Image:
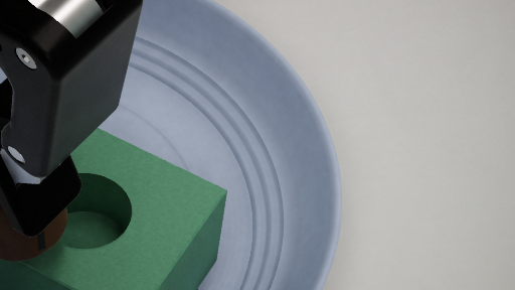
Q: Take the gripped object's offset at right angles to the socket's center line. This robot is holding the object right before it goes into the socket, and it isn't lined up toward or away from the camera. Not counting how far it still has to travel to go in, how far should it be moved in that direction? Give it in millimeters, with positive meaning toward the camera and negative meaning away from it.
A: -10 mm
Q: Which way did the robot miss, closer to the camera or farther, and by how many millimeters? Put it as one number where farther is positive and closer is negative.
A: -10 mm
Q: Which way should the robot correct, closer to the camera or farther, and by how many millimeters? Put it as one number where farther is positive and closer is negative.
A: +10 mm
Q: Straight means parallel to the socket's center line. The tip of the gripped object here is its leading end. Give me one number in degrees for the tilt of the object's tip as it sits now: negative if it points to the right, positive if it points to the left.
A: -15°
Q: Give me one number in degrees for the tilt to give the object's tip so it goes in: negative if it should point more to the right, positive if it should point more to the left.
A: +15°
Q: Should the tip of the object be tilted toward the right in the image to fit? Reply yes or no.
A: no
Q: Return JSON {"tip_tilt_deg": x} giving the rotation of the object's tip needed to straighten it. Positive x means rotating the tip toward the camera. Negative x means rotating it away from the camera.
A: {"tip_tilt_deg": -5}
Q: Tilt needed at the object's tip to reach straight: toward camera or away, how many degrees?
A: Away, 5°
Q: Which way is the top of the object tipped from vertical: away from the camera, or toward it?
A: away
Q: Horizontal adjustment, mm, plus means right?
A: 17 mm
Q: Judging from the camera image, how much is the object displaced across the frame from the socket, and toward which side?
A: 17 mm toward the left
